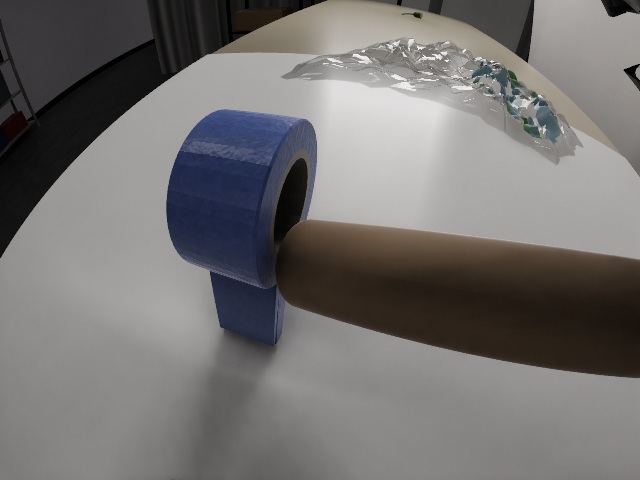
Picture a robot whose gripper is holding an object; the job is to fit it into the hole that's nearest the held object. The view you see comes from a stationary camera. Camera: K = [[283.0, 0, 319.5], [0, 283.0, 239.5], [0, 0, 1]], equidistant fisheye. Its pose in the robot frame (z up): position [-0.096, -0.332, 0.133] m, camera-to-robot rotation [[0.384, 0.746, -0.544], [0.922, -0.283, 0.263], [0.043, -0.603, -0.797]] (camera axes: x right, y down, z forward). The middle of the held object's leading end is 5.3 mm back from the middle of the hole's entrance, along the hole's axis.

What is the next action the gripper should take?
Swing the object's tail end 5° toward the bottom of the picture and 26° to the far side, pivoting on its leading end. Shift the object 15.0 mm toward the top of the picture and 5.7 mm to the near side. Then push it straight in.
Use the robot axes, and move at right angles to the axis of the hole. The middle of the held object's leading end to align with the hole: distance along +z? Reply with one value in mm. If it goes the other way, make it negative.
+13.5
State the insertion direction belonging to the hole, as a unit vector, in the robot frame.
[-0.63, -0.78, 0.00]
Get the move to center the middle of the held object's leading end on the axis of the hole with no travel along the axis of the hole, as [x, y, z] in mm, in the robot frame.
[-6.8, 5.5, 13.5]
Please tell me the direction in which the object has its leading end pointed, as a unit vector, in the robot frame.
[-0.71, -0.57, -0.41]
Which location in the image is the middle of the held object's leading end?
(301, 262)
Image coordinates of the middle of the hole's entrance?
(292, 205)
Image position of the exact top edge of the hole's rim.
(305, 160)
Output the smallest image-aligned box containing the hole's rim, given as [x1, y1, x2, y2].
[273, 157, 307, 252]
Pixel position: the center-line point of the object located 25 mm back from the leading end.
(380, 278)
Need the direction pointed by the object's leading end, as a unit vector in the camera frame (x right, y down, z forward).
[-0.82, -0.12, 0.56]
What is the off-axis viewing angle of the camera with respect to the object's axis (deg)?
53
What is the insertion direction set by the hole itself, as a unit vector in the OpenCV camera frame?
[-0.96, -0.25, 0.14]
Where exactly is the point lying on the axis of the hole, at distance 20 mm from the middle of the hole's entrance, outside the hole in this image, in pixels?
(363, 223)
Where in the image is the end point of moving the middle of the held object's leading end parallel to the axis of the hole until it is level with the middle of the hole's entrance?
(284, 257)
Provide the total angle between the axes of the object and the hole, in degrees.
27
